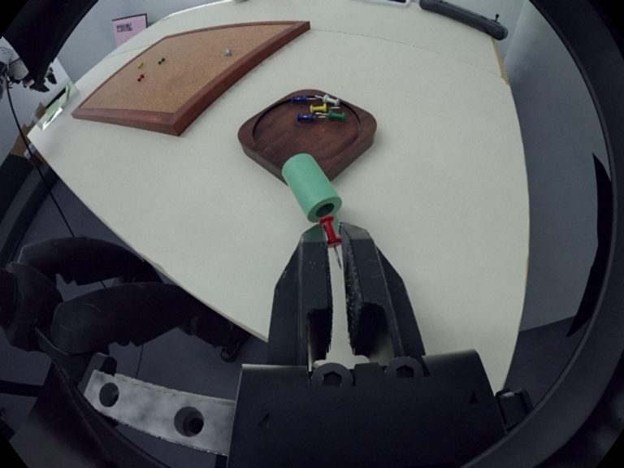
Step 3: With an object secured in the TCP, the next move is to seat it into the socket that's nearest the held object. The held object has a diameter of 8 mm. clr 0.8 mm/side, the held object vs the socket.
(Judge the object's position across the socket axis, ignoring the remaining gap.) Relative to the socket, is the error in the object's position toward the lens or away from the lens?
Toward the lens

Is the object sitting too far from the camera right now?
No

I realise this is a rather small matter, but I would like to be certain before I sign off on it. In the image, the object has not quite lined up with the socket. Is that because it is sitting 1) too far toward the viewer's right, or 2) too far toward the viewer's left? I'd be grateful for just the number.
2

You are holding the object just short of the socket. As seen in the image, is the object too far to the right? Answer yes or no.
No

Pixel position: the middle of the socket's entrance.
[325, 210]

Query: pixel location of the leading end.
[325, 218]

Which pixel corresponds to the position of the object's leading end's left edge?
[318, 220]

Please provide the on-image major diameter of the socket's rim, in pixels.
21 px

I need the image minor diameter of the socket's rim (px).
10 px

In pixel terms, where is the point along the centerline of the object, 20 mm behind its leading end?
[338, 261]

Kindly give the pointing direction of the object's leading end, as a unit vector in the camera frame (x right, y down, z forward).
[-0.24, -0.90, 0.36]

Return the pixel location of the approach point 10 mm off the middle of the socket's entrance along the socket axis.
[335, 227]

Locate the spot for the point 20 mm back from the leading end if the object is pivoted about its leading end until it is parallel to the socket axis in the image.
[348, 256]

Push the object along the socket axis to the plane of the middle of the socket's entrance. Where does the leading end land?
[321, 210]
